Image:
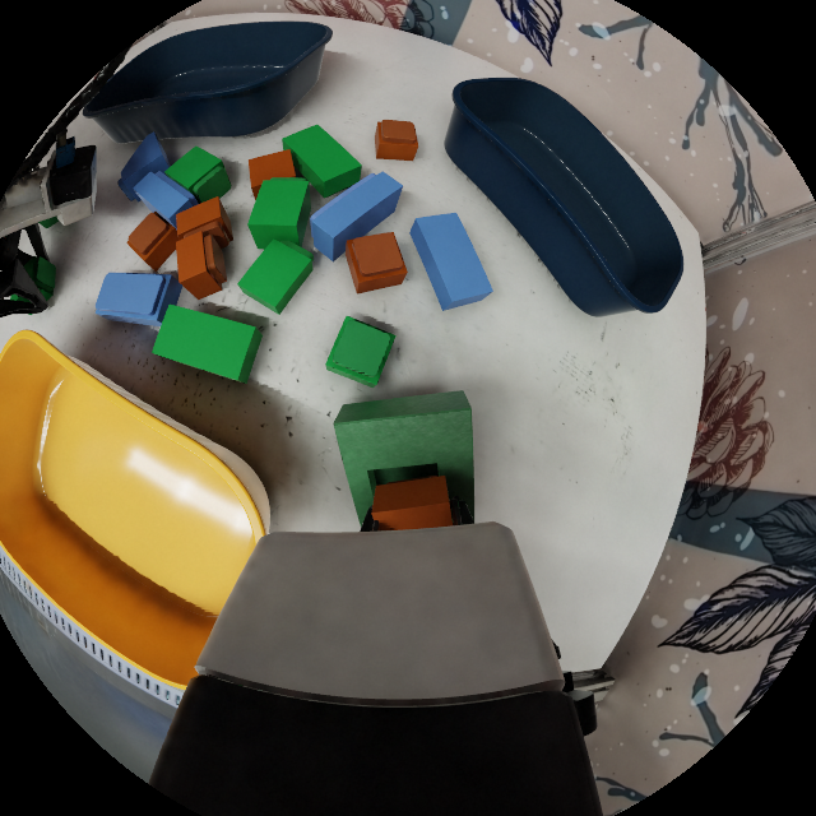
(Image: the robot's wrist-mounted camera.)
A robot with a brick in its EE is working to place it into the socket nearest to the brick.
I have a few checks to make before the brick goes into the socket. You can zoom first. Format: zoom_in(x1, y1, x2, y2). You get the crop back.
zoom_in(350, 400, 520, 570)
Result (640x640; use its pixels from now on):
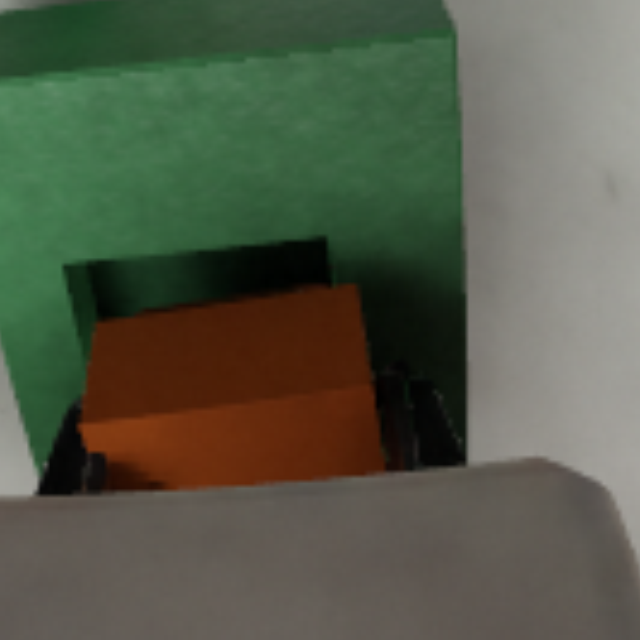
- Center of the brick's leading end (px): (247, 376)
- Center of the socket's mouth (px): (212, 357)
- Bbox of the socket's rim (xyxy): [61, 236, 349, 460]
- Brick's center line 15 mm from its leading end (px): (248, 454)
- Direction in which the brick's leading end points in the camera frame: [0.01, -0.39, 0.92]
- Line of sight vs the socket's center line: 38°
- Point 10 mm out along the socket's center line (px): (211, 406)
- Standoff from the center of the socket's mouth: 3.6 mm
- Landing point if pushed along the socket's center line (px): (246, 359)
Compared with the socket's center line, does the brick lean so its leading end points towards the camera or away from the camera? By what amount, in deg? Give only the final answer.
1° towards
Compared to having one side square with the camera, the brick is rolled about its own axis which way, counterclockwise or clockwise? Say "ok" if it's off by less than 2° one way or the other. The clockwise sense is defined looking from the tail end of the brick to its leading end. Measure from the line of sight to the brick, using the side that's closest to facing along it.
Counterclockwise
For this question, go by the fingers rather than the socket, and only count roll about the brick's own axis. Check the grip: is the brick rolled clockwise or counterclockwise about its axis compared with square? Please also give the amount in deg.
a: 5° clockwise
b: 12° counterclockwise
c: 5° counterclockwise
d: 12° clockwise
c
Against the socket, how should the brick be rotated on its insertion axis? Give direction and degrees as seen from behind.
Clockwise 4°
